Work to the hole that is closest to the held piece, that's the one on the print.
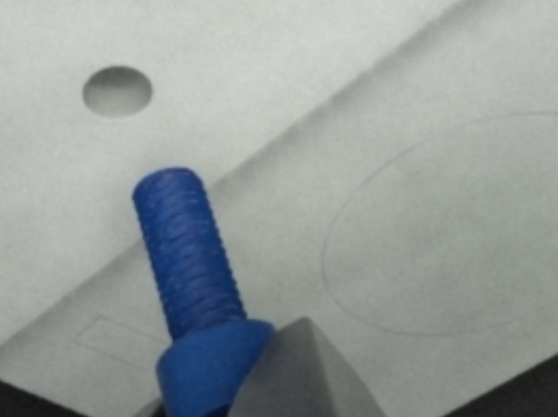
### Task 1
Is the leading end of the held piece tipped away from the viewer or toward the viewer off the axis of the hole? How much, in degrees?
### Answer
10° toward
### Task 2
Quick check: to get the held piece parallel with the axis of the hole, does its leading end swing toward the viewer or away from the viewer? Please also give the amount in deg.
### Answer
10° away
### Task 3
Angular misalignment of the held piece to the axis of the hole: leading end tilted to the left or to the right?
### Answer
left
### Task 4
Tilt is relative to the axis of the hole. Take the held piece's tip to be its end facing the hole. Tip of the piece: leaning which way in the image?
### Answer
Left
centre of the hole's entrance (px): (117, 94)
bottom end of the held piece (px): (166, 188)
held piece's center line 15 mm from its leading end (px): (203, 303)
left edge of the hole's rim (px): (83, 98)
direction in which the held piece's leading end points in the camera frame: [-0.28, -0.74, 0.61]
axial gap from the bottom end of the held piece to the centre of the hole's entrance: 2.01 cm
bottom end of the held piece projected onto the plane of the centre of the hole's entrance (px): (151, 77)
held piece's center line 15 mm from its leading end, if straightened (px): (181, 293)
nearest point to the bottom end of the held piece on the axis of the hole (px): (128, 206)
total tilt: 13°
